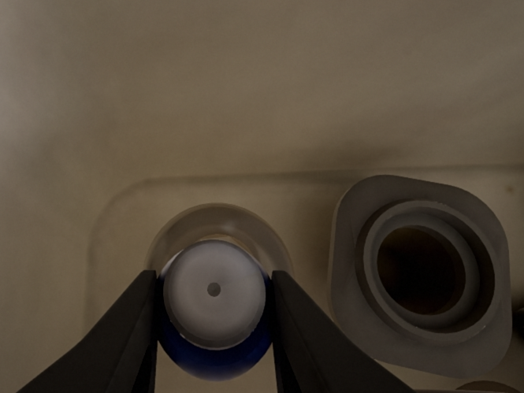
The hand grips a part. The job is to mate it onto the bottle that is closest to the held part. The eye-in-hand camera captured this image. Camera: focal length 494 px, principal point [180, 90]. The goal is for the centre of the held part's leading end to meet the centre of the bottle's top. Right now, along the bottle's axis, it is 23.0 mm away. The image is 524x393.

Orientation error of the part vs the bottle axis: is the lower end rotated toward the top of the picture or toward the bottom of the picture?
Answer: down

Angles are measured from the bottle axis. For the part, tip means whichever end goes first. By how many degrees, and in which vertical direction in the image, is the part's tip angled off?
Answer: 10° down

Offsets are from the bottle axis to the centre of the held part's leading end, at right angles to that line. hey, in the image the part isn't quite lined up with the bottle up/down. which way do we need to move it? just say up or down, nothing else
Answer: up

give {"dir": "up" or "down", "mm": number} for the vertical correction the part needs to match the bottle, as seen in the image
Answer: {"dir": "up", "mm": 9.8}

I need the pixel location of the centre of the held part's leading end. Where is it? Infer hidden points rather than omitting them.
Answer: [214, 315]

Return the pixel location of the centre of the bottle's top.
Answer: [219, 274]

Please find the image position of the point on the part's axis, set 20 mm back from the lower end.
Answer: [214, 299]

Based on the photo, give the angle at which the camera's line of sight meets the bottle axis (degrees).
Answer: 2

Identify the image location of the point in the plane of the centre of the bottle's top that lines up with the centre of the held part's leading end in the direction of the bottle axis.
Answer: [214, 312]
